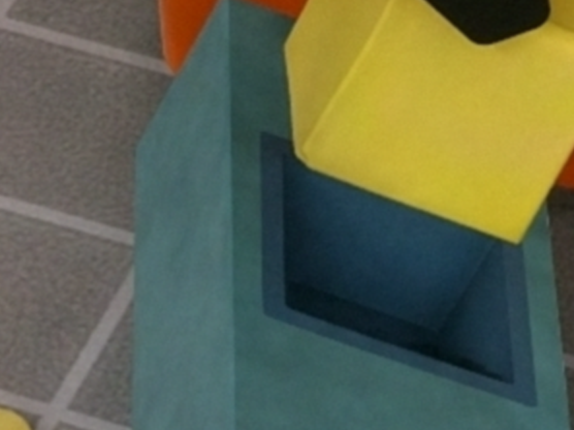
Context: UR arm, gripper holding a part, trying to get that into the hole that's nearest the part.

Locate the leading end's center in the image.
(398, 146)
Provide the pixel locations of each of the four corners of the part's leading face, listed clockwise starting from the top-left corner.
(280, 46), (495, 128), (520, 249), (294, 164)
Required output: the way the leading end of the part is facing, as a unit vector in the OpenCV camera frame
[-0.44, 0.81, 0.40]
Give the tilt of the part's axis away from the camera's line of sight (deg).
66°
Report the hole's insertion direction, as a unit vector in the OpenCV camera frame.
[-0.45, 0.72, 0.52]
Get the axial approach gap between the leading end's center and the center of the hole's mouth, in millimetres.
20.2 mm
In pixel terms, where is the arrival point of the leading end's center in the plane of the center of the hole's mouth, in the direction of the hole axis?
(336, 249)
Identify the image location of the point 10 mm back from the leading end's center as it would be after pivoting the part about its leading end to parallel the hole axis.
(429, 93)
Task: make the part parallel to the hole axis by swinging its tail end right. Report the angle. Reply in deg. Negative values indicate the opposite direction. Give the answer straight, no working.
3
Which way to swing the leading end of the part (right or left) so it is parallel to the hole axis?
Left
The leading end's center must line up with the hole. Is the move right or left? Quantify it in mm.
Right, 8.7 mm
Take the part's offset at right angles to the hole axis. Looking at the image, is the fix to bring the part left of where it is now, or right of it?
The fix is to bring it right.
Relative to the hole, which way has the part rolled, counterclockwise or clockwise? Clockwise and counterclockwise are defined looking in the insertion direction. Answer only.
Clockwise
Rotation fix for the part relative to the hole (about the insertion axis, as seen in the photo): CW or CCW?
CCW
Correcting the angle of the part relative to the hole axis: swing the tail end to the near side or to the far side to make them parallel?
Near side
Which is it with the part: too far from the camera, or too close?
Too close to the camera, 3.9 mm.
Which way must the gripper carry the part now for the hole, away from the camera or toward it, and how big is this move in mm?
Away from the camera, 3.9 mm.
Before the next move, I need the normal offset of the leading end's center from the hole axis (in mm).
9.5 mm
